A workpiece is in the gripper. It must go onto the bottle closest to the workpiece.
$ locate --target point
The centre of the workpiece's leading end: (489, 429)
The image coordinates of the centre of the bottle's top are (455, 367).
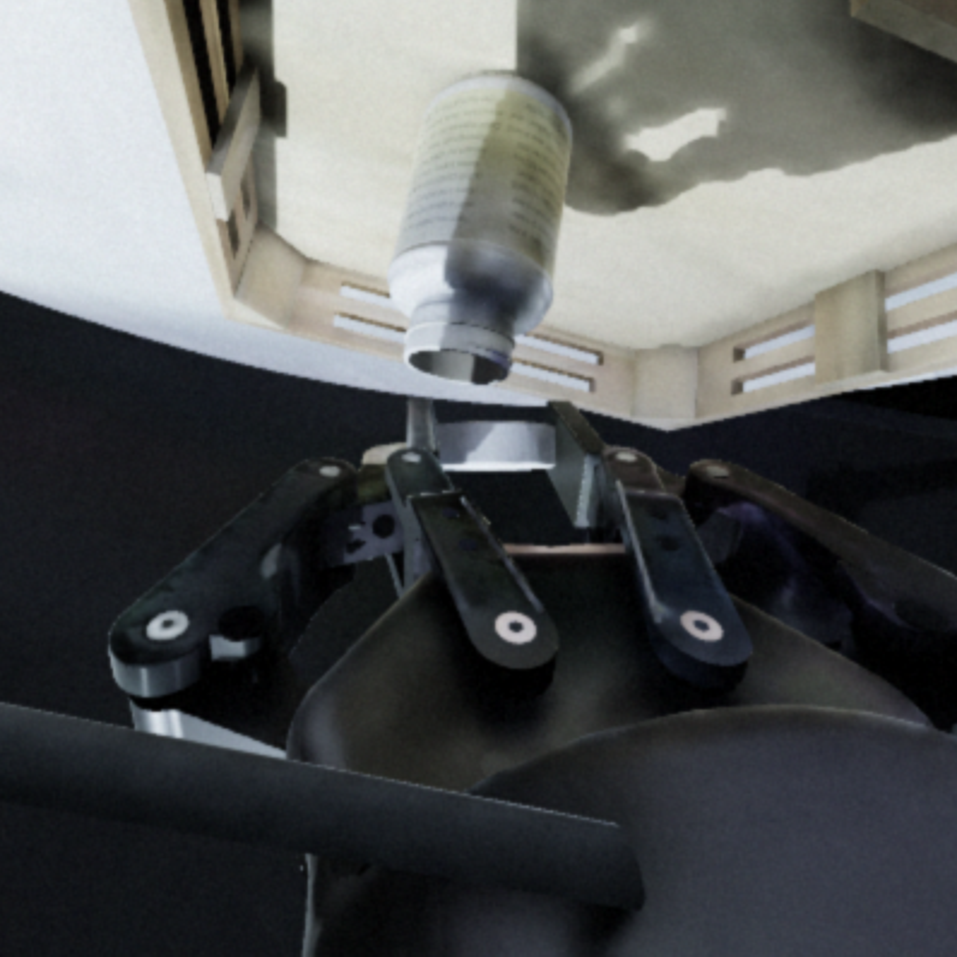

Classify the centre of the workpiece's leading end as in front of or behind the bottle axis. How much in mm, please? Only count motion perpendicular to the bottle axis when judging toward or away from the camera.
Can't tell exactly from this view: somewhere between 10.0 mm in front and 1.0 mm behind. A closer look or another angle would help.
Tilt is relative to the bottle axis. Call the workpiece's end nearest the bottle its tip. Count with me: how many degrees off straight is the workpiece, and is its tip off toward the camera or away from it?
5 degrees, toward the camera.
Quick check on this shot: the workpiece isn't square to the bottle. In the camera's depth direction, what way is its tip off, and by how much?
Toward the camera, 5°
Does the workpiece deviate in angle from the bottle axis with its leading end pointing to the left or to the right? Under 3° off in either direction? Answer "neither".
Left
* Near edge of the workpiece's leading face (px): (494, 421)
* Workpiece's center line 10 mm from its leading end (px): (489, 462)
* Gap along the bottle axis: 19.5 mm
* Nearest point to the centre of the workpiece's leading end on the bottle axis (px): (445, 425)
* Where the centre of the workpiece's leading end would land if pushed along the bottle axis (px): (498, 369)
